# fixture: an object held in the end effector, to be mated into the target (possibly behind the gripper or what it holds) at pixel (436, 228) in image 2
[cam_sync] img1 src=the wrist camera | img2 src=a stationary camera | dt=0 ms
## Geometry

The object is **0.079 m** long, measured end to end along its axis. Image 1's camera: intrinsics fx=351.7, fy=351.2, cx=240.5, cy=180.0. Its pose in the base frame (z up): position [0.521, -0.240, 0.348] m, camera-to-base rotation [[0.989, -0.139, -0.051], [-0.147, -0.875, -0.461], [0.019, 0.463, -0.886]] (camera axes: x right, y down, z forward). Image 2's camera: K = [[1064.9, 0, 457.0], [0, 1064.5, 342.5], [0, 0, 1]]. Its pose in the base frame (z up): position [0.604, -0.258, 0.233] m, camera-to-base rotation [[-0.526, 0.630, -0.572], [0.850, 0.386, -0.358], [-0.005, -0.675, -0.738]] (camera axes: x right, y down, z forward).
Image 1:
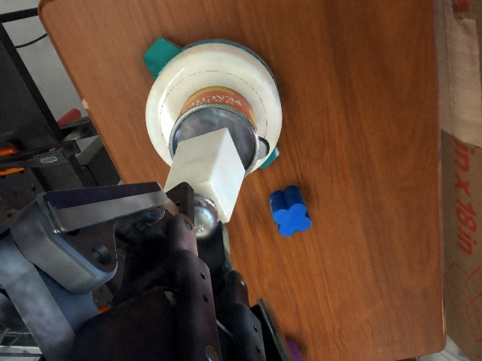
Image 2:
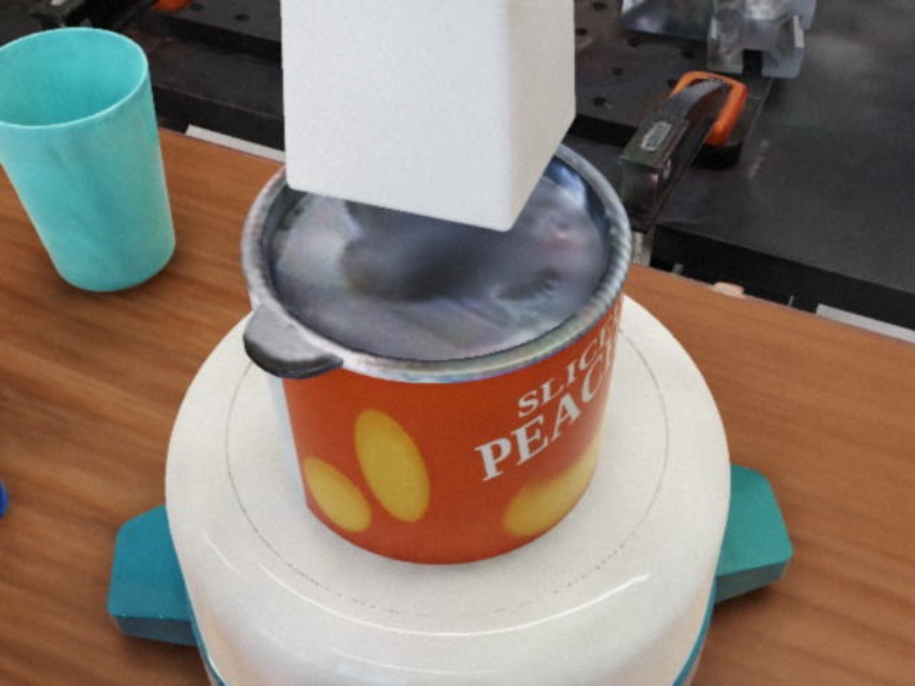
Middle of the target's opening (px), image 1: (214, 148)
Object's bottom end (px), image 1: (212, 156)
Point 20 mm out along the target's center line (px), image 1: (213, 159)
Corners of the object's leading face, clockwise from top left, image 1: (178, 141), (227, 125), (246, 171), (199, 184)
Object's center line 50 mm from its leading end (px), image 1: (200, 199)
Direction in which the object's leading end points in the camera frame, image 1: [0.07, -0.53, 0.85]
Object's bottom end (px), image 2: (437, 154)
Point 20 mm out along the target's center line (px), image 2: (433, 129)
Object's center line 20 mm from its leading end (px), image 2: (434, 32)
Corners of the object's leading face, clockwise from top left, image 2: (377, 86), (576, 120), (510, 236), (284, 191)
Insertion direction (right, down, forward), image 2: [0.01, 0.67, 0.74]
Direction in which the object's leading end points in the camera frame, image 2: [0.01, 0.76, 0.65]
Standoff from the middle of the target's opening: 15 mm
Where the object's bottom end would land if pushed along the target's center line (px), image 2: (439, 227)
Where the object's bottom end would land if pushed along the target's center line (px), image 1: (213, 148)
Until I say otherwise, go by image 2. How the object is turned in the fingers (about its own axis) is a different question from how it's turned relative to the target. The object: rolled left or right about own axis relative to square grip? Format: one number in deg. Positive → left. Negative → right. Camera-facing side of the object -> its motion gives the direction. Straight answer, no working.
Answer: 14
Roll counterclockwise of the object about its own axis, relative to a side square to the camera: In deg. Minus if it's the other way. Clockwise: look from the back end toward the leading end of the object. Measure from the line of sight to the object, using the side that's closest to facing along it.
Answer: -22
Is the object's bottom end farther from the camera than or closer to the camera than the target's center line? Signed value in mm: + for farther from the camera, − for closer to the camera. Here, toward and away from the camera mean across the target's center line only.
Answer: 0
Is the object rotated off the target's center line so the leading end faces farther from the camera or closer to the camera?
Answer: Closer
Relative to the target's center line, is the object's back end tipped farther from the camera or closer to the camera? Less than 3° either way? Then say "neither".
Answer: Farther
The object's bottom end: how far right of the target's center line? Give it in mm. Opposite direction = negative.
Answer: 0
